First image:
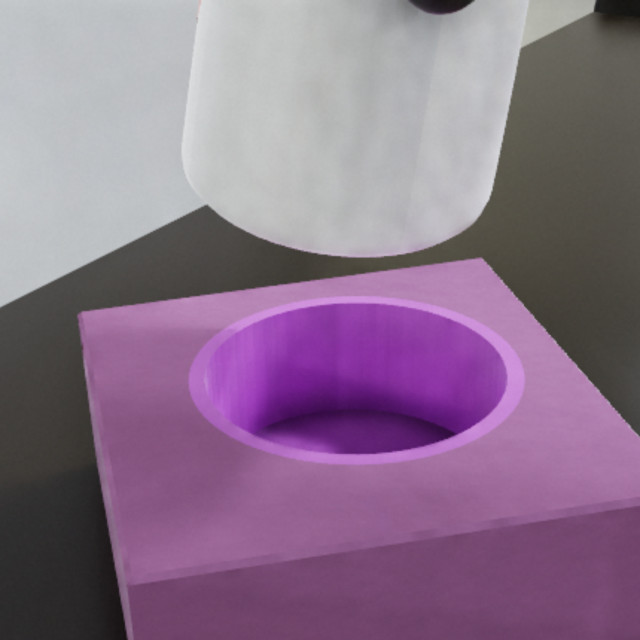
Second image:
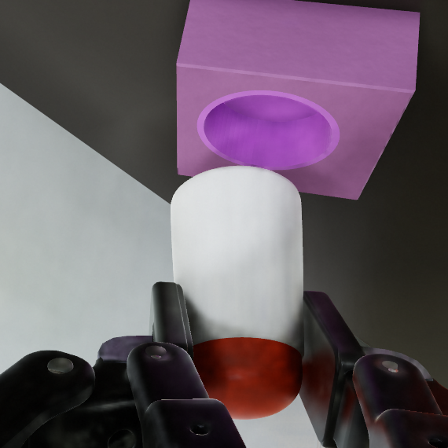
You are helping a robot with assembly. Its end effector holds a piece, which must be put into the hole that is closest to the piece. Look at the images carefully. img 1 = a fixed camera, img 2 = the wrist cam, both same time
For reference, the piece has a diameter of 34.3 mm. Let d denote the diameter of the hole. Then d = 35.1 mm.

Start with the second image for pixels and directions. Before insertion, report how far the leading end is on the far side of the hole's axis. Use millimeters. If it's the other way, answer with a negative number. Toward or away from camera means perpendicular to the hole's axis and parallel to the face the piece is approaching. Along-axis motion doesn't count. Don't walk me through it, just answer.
0.8
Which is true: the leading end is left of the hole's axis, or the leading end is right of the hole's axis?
left
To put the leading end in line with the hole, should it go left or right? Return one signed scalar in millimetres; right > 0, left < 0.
5.7
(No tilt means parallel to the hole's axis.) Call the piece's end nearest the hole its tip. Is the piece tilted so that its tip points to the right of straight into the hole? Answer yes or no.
no
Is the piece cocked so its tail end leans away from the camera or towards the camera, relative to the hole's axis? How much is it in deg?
6° towards
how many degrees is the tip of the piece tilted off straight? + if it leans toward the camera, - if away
-6°
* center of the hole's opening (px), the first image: (353, 371)
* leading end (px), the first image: (333, 181)
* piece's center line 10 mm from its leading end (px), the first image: (346, 98)
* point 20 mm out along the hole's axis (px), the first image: (354, 212)
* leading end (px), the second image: (234, 200)
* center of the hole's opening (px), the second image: (266, 133)
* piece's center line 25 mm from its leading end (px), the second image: (237, 282)
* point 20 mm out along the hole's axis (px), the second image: (256, 196)
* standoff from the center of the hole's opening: 21.6 mm
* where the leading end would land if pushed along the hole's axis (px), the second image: (245, 132)
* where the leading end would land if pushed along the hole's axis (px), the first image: (334, 349)
